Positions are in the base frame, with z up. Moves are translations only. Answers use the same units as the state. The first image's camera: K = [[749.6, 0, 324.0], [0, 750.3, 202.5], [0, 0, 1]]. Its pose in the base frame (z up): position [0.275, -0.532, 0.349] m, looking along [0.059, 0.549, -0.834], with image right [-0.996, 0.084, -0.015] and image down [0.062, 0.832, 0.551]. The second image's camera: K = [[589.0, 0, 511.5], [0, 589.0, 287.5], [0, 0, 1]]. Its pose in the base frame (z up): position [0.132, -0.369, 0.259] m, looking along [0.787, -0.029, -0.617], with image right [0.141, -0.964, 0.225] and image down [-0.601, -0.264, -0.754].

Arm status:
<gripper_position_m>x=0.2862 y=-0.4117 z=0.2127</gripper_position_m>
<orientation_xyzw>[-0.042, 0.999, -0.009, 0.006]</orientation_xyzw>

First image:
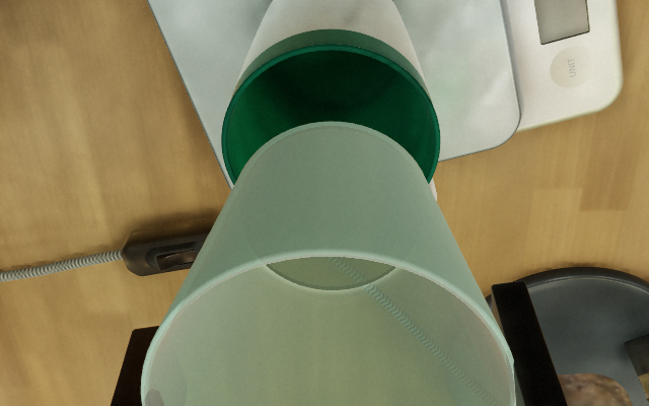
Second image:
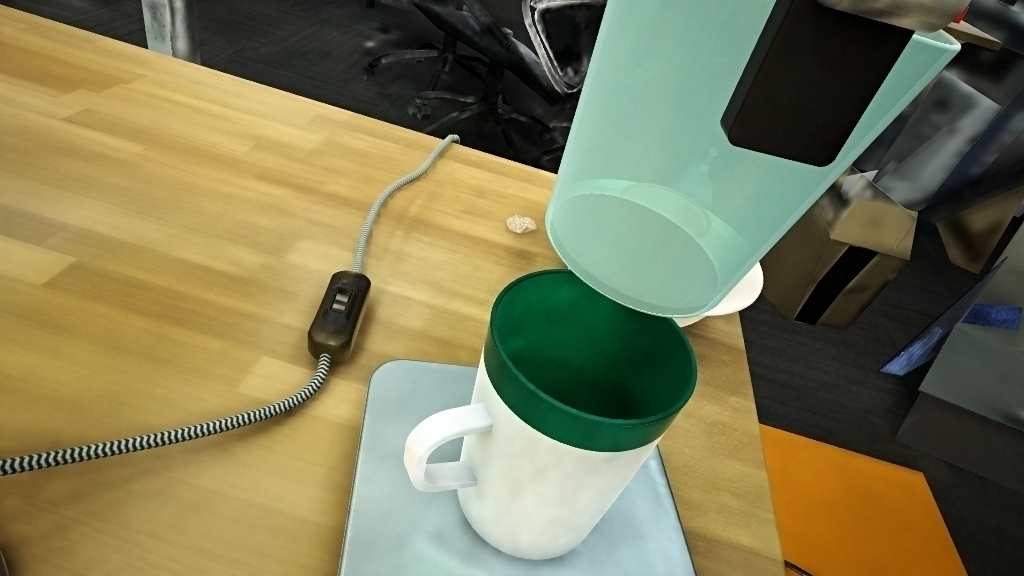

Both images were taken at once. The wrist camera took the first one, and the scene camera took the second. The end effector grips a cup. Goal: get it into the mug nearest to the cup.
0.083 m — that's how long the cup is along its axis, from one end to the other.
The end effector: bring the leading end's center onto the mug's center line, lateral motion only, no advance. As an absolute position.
x=0.2869 y=-0.4117 z=0.2127
